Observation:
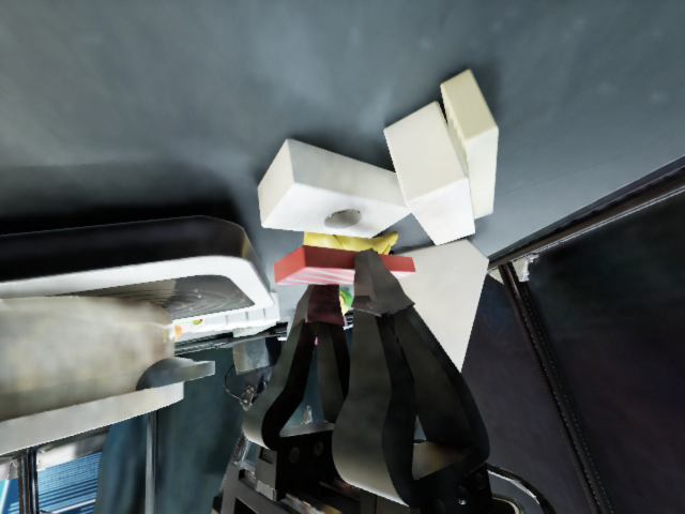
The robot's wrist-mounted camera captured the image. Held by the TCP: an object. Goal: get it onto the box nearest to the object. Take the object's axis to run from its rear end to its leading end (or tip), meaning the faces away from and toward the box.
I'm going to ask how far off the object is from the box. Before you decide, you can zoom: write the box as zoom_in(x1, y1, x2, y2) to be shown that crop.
zoom_in(220, 100, 420, 300)
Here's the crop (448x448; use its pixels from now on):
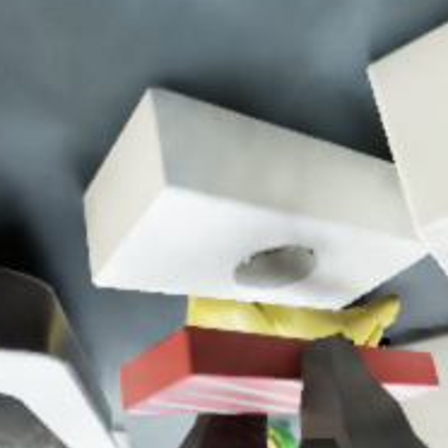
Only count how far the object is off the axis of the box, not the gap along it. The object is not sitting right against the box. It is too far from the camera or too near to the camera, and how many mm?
Too far from the camera, by 10 mm.
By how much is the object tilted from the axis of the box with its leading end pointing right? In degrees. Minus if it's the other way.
1.1
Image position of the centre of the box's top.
[277, 270]
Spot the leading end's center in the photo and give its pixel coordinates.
[295, 359]
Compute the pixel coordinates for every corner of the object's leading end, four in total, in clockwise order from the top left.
[114, 368], [186, 323], [434, 352], [359, 380]
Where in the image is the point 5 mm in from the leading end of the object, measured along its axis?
[299, 380]
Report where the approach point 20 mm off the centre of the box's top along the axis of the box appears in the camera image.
[296, 356]
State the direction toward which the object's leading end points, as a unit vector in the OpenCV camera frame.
[-0.17, -0.94, 0.28]
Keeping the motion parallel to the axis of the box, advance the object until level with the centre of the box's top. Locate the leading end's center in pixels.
[279, 288]
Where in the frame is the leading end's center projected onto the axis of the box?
[293, 346]
